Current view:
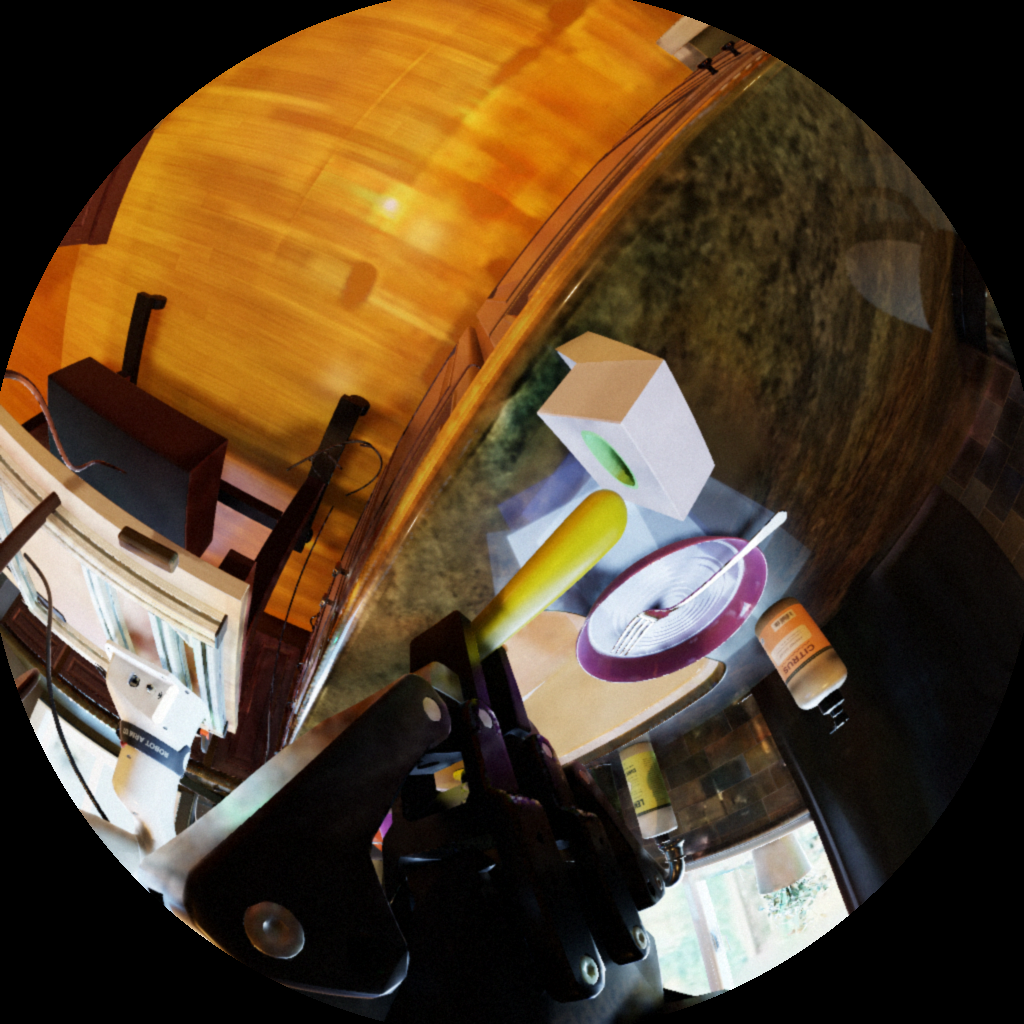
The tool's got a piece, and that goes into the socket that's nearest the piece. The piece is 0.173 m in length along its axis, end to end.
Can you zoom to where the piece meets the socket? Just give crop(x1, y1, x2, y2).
crop(420, 370, 740, 690)
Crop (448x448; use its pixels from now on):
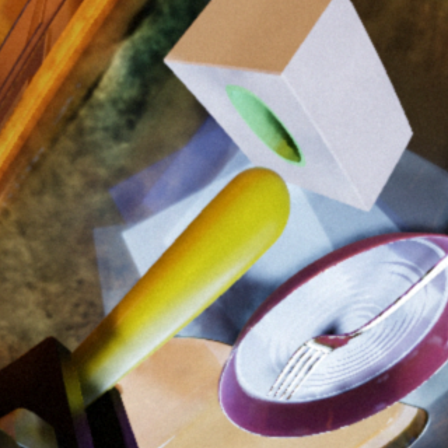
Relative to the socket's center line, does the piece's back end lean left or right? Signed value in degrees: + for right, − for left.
-9.4
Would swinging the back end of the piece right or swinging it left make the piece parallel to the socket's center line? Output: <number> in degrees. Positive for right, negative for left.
9.4
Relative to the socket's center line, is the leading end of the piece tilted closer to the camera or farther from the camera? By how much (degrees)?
4.4° farther
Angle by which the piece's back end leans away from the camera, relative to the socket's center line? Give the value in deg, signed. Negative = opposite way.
-4.4
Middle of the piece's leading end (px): (283, 182)
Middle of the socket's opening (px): (267, 128)
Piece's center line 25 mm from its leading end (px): (213, 253)
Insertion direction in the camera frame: [0.60, -0.80, 0.09]
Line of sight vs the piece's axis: 68.8°
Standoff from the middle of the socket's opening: 10 mm
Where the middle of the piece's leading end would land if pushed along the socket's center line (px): (304, 150)
